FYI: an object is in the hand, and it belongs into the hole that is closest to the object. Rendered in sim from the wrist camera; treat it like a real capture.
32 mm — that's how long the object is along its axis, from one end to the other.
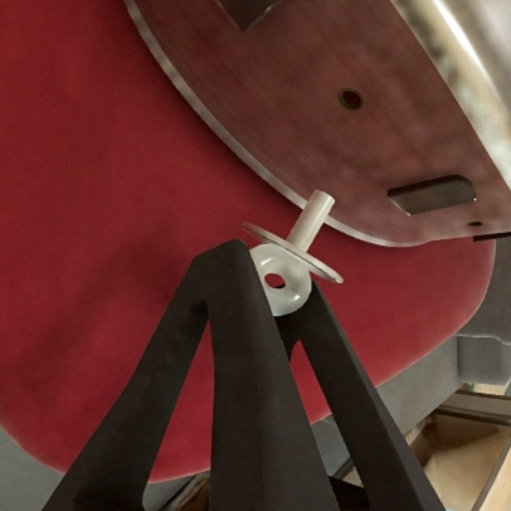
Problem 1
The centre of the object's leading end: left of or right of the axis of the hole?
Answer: right
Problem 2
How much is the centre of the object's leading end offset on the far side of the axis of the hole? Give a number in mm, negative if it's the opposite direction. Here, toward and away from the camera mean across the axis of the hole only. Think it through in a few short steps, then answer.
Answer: Leading end at (324, 195), hole at (350, 100)
Gap along the axis ≈ 33.0 mm
Pushed straight in, it lands at (363, 115)
Its miss has a component of 7.4 px away from the camera
Scale that way ≈ 2.57 px/mm
Offset = 7.4 / 2.57 = 2.9 mm
Answer: 2.9
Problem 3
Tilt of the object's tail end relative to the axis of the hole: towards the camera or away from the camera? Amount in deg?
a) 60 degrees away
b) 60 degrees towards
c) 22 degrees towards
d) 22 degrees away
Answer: d
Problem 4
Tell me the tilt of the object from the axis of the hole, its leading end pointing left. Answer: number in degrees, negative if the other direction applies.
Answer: -3
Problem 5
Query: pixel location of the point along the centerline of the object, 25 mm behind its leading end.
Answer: (272, 287)
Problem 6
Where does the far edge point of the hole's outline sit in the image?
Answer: (346, 107)
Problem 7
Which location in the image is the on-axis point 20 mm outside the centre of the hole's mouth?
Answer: (327, 143)
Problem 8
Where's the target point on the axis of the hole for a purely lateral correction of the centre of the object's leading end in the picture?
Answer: (308, 179)
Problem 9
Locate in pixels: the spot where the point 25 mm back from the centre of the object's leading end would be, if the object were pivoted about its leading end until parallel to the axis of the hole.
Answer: (280, 284)
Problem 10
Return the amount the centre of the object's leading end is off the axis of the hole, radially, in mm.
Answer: 5.9 mm
